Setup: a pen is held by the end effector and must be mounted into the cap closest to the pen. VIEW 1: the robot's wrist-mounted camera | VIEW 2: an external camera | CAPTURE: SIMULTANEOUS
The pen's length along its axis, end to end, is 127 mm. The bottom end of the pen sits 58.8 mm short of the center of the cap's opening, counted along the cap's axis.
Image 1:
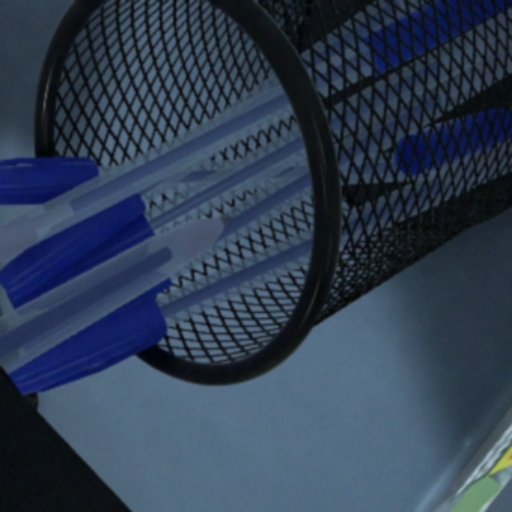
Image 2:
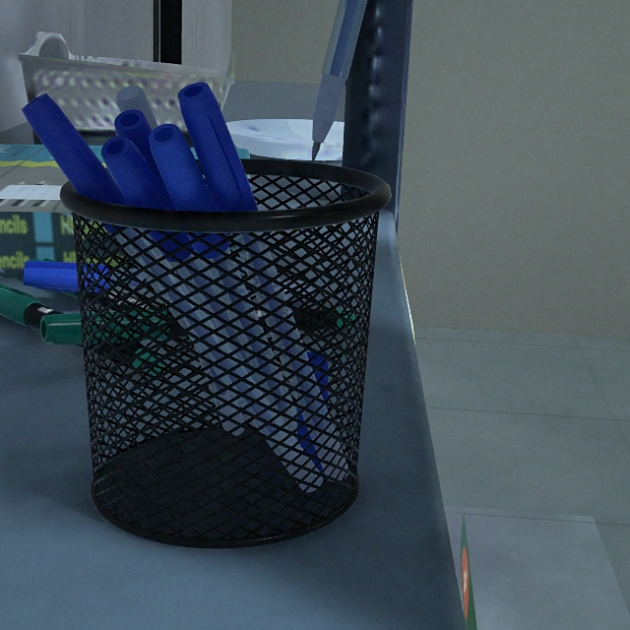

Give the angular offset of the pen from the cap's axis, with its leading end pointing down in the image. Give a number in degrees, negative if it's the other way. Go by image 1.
-5

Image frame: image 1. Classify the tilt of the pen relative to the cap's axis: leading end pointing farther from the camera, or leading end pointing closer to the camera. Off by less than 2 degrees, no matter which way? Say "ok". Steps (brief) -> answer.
If it were straight, the pen would be seen about 46° from end-on
It's seen about 32° from end-on
Its tail end leans 46 - 32 = 14° closer to the camera, so its leading end points farther from the camera
Answer: farther

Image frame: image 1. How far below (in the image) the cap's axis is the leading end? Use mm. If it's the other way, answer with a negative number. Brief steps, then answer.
Leading end at (231, 217), cap at (411, 155)
Gap along the axis ≈ 58.8 mm
Pushed straight in, it lands at (408, 154)
Its miss has a component of 1.7 px up in the image
Scale that way ≈ 4.4 px/mm
Offset = 1.7 / 4.4 = 0.4 mm
Answer: -0.4

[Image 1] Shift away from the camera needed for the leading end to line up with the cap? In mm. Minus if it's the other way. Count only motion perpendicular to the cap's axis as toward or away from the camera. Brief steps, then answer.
Image 1: leading end at (231, 217), cap at (411, 155)
Image 2: leading end at (312, 162), cap at (312, 356)
Let g be the gap along the axis, d the offset away from image 1's camera, and s the offset downward in image 1
s ≈ -0.4 mm
In image 1 it looks 34.6 mm out along the axis: 0.58 g + 0.82 d = 34.6
In image 2 it looks 55.6 mm out along the axis: 0.95 g - 0.24 d - 0.22 s = 55.6
Solving: g = 58.6 mm, d = 0.7 mm
Answer: -0.7

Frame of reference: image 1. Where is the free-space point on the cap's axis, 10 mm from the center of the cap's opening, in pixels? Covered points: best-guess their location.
(384, 164)

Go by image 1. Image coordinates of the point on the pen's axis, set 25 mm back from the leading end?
(165, 254)

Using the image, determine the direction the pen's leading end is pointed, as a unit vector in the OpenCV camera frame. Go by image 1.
[0.57, -0.37, 0.73]

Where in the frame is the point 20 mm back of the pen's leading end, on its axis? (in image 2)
(329, 93)

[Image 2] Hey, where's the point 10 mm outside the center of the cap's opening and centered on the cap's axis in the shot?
(313, 324)

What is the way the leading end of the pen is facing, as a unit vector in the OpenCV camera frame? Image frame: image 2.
[-0.25, 0.96, 0.16]

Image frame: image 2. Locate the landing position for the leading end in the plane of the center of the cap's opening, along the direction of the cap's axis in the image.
(310, 356)
